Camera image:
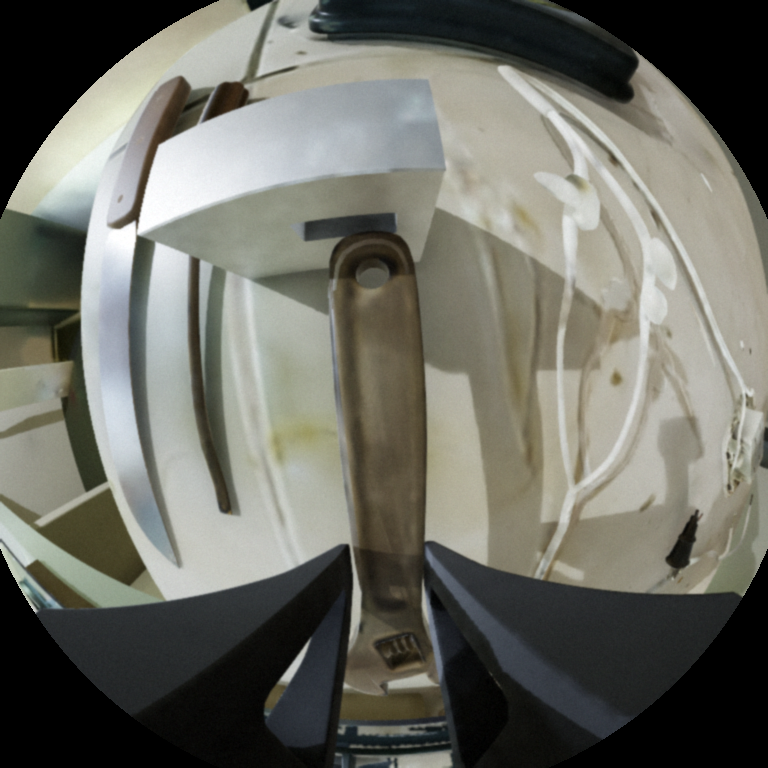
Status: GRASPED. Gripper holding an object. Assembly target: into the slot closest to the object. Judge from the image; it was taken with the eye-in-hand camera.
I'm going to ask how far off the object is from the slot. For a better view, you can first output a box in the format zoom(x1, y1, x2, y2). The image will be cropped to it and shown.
zoom(170, 180, 590, 600)
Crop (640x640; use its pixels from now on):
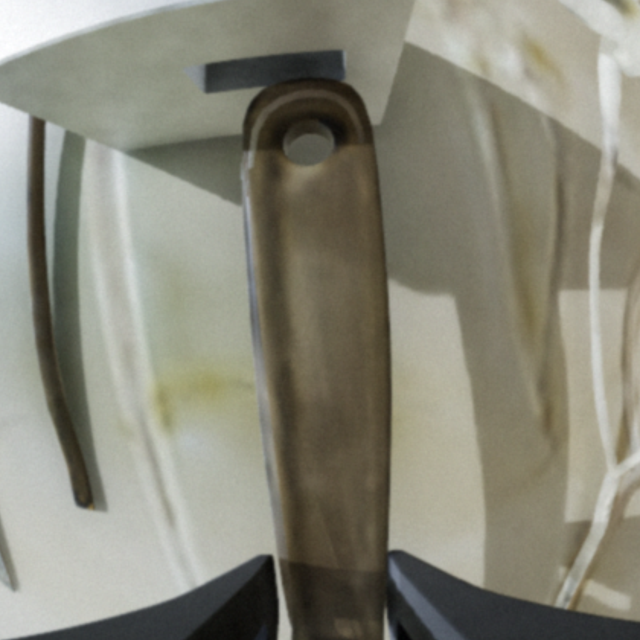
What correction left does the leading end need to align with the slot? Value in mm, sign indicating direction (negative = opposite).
6.6
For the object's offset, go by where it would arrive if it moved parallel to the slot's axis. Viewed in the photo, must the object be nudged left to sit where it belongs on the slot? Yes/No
Yes
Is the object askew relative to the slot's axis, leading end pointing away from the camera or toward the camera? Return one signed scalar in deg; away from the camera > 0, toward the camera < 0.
6
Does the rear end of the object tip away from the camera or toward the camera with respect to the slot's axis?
toward
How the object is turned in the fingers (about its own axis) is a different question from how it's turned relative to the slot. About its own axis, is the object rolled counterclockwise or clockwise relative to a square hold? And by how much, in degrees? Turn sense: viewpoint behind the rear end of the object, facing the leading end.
counterclockwise, 1 degree
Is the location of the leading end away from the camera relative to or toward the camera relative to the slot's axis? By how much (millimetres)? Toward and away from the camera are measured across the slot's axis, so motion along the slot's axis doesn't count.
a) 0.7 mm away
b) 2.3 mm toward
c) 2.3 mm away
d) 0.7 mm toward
c
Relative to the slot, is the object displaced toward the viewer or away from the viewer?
Away from the viewer
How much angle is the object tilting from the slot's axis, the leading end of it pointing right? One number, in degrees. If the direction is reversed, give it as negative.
0
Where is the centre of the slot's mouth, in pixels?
(267, 72)
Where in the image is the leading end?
(305, 85)
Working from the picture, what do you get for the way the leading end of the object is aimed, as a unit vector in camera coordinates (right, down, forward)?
[-0.05, -1.00, -0.02]
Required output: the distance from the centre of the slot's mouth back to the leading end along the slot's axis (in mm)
2.2 mm
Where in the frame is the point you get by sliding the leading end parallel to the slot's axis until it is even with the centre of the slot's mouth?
(304, 75)
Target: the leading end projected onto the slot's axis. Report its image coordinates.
(267, 82)
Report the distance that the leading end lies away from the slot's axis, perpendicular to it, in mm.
7.0 mm
